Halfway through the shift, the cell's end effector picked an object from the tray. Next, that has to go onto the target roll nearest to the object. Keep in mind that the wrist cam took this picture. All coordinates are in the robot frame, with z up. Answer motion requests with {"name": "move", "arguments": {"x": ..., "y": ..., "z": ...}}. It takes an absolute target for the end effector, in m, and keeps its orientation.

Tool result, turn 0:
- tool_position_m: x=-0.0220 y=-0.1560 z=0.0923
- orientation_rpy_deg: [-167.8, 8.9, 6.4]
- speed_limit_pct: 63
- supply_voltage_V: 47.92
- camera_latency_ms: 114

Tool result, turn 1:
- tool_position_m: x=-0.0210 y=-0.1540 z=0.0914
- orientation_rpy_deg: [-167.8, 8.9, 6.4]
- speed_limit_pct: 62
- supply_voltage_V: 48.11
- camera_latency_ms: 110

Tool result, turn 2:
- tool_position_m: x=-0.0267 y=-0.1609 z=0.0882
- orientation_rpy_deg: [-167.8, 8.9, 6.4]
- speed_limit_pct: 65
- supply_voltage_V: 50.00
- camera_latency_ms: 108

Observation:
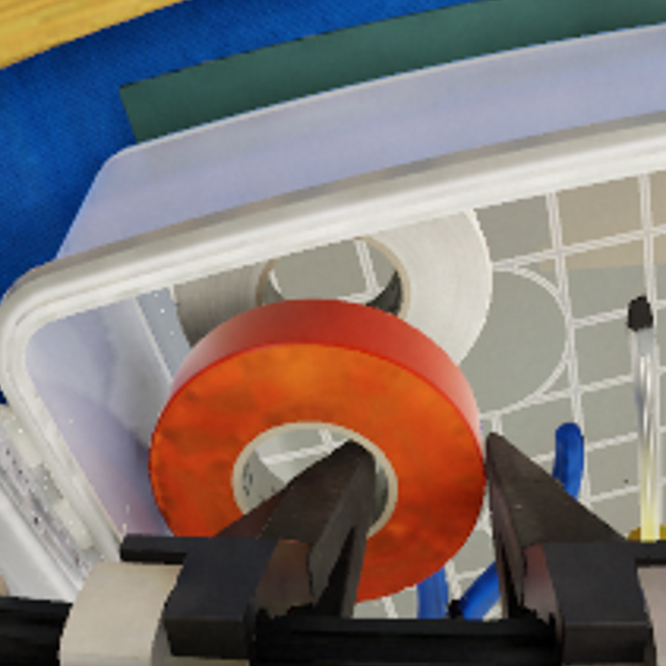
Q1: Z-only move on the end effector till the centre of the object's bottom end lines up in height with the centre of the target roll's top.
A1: {"name": "move", "arguments": {"x": -0.0267, "y": -0.1609, "z": 0.0705}}
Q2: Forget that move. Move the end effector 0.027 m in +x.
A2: {"name": "move", "arguments": {"x": 0.0003, "y": -0.1609, "z": 0.0882}}
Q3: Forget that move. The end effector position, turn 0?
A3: x=-0.0220 y=-0.1560 z=0.0923
